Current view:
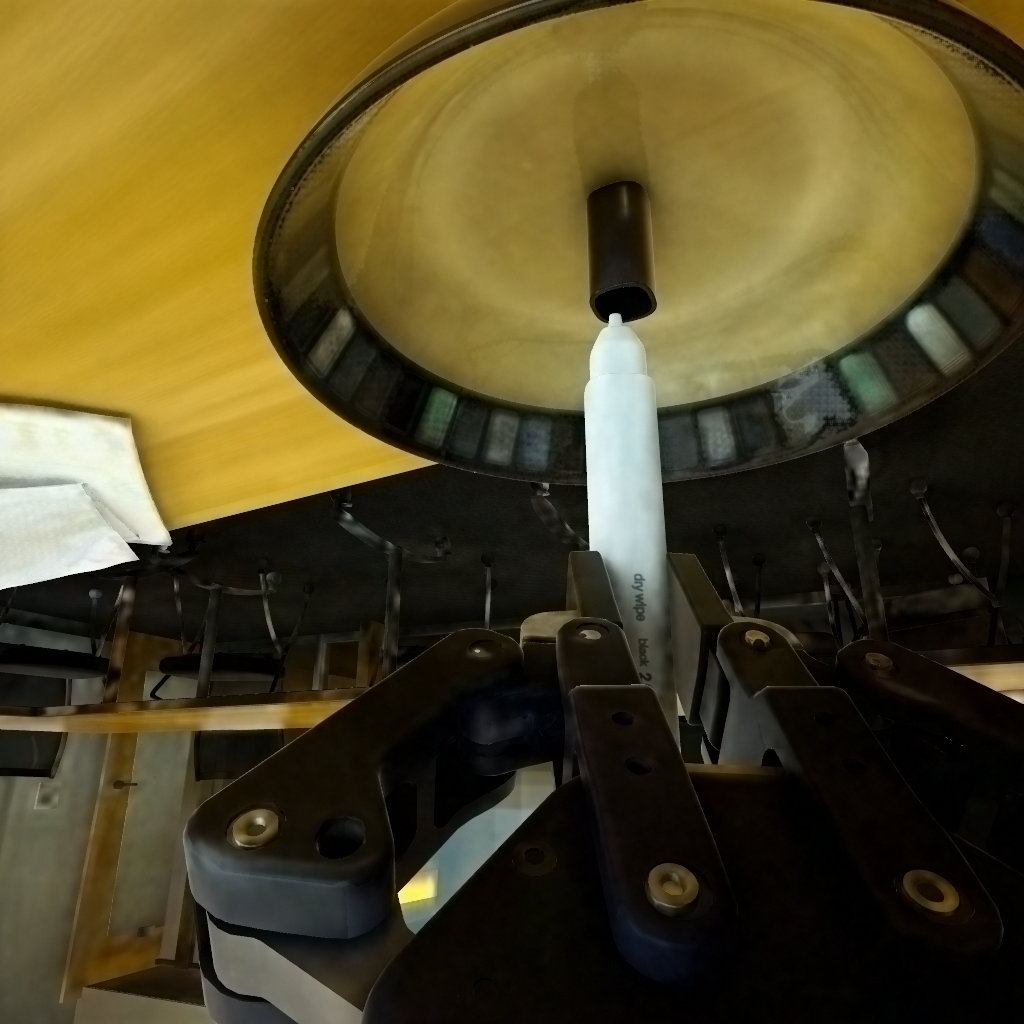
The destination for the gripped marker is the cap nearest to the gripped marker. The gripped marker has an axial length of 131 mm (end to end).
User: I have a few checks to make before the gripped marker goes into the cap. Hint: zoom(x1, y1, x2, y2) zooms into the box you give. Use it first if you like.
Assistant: zoom(500, 230, 720, 450)
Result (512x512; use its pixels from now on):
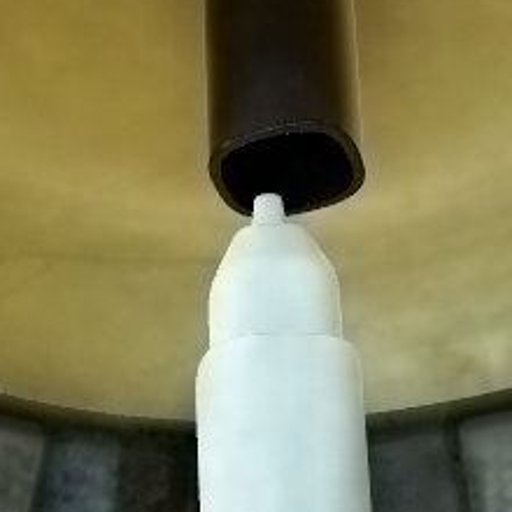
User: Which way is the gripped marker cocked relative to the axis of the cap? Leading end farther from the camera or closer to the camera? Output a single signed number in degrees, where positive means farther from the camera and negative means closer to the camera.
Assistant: 4
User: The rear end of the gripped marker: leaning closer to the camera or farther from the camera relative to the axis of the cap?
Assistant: Closer
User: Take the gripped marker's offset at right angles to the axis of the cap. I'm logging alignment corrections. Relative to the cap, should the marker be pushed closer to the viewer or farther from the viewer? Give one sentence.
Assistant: It should be pushed farther from the viewer.
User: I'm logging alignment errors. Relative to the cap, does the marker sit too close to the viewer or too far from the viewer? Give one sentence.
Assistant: It sits too close to the viewer.
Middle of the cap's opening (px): [286, 172]
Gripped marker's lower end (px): [267, 198]
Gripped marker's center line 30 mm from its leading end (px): [279, 416]
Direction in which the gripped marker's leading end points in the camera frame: [0.01, -0.92, 0.40]
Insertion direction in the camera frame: [0.00, -0.94, 0.33]
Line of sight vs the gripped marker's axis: 52°
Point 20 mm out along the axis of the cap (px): [295, 319]
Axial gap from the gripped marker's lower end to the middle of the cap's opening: 4.6 mm
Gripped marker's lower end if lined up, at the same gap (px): [288, 205]
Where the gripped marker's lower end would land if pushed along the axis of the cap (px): [265, 164]
